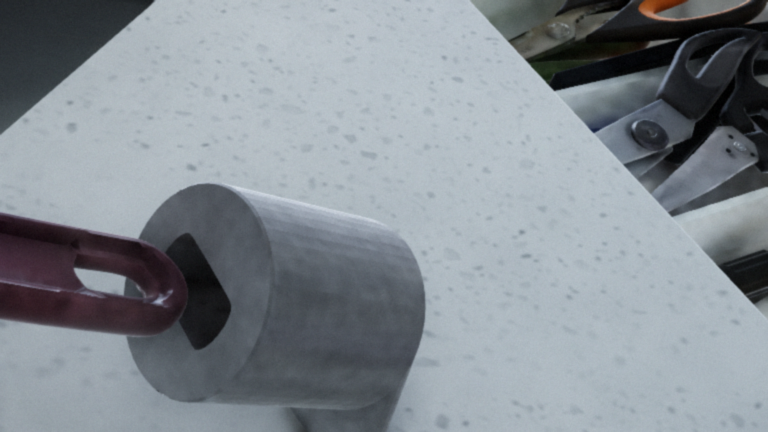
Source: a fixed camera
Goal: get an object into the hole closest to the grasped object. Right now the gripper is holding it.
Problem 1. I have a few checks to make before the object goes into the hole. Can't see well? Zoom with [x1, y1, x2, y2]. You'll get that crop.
[0, 130, 290, 420]
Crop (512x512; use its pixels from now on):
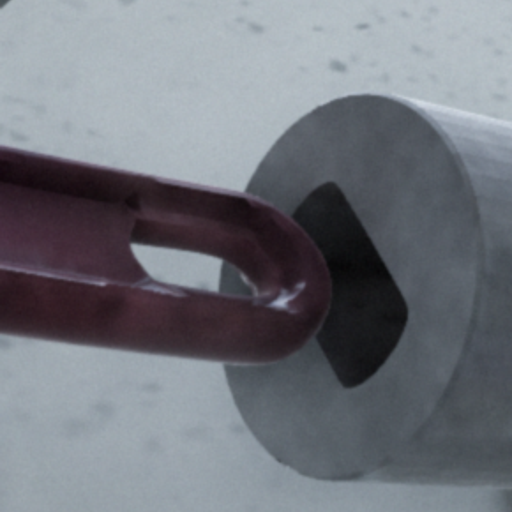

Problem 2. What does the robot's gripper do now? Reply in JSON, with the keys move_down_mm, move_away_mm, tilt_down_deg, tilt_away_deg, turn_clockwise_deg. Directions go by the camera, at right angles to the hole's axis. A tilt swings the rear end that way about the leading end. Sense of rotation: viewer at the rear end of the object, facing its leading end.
{"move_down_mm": -1.2, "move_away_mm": -1.2, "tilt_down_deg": 1, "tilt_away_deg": 0, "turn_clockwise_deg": -10}
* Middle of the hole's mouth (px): x=339, y=282
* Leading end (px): x=314, y=290
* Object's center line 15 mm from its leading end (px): x=201, y=272
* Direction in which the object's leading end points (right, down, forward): [0.64, 0.17, 0.75]
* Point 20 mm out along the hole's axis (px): x=190, y=261
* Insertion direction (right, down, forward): [0.63, 0.16, 0.76]
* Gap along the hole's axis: 2.3 mm
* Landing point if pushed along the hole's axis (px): x=330, y=292
